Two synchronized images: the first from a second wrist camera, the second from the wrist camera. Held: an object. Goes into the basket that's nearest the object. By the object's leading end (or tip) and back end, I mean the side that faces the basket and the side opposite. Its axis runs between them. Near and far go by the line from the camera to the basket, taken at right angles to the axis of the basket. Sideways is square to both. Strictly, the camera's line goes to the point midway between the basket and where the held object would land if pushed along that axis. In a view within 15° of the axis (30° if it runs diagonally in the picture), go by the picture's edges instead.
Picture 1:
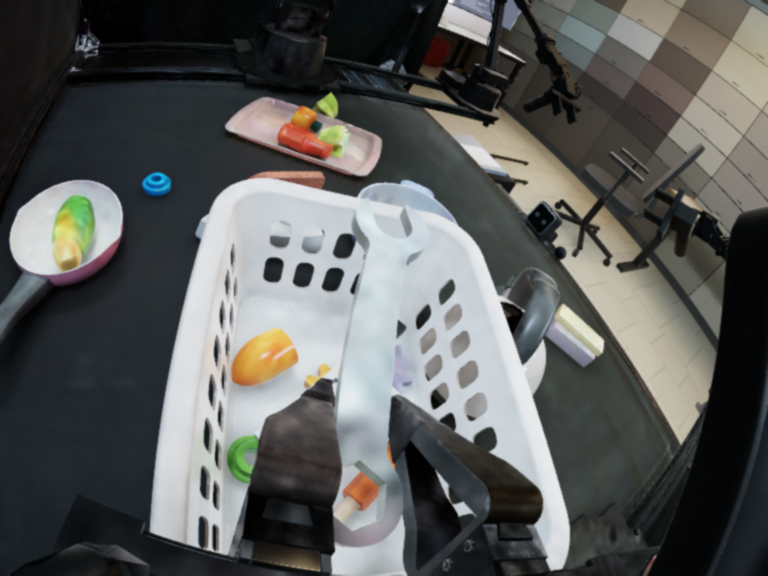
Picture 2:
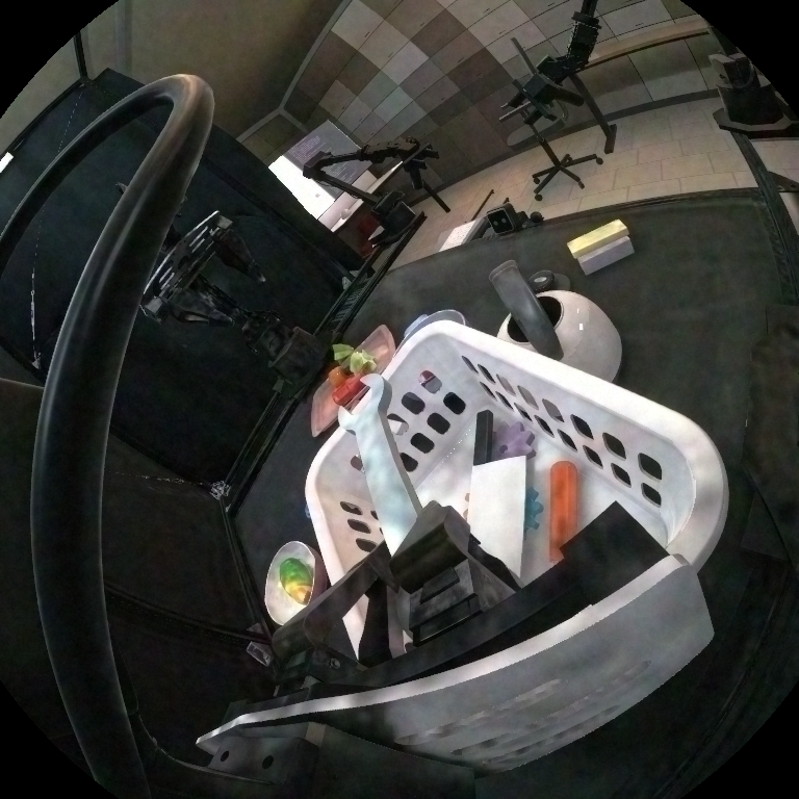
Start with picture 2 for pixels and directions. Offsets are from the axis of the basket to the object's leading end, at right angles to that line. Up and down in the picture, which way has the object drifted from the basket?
Down

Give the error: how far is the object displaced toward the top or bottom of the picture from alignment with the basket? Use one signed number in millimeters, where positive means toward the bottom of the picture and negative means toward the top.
+8.0 mm

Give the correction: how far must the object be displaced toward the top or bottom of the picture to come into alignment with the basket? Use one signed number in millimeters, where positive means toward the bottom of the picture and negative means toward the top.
-8.0 mm

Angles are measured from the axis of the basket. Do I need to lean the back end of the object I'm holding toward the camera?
No.

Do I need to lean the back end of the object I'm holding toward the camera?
No.

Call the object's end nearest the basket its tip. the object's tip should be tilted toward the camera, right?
yes
